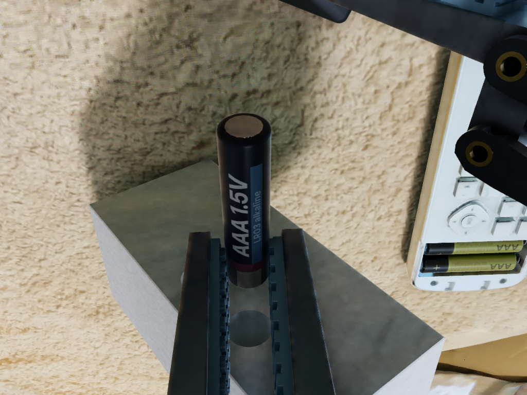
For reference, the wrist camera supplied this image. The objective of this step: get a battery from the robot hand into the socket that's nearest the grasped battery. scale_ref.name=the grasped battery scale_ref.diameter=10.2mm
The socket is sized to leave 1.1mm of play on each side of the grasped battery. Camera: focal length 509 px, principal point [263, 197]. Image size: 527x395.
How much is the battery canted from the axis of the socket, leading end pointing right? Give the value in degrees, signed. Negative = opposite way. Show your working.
Leading end at [248, 275]
30 mm back along its center line: [245, 184]
If it were straight, that would be at [244, 173]
The difference has a component of 0.6 px right
At about 4.82 px/mm, that's 0.6 / 4.82 = 0.1 mm
Its tail end leans asin(0.1 / 30) = 0° that way
Answer: 0
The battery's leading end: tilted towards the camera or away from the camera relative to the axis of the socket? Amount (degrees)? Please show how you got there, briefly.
Leading end at [248, 275]
30 mm back along its center line: [245, 184]
If it were straight, that would be at [244, 173]
The difference has a component of 10.2 px towards the camera
At about 2.67 px/mm, that's 10.2 / 2.67 = 3.8 mm
Its tail end leans asin(3.8 / 30) = 7° that way, so its leading end points away from the camera
Answer: Away, 7°
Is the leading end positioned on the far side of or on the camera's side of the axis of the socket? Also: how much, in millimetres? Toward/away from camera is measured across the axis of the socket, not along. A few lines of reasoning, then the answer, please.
Leading end at [248, 275], socket at [249, 327]
Gap along the axis ≈ 19.3 mm
Pushed straight in, it lands at [249, 327]
Its miss has a component of 0.1 px away from the camera
Scale that way ≈ 2.96 px/mm
Offset = 0.1 / 2.96 = 0.0 mm
Answer: 0.0 mm
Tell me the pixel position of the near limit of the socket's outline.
[249, 347]
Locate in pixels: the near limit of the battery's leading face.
[248, 292]
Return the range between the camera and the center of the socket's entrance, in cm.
14.0 cm
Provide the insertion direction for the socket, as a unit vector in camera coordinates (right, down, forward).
[0.01, 0.81, 0.59]
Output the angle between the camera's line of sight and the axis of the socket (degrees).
40°
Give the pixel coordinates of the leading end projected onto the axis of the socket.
[247, 275]
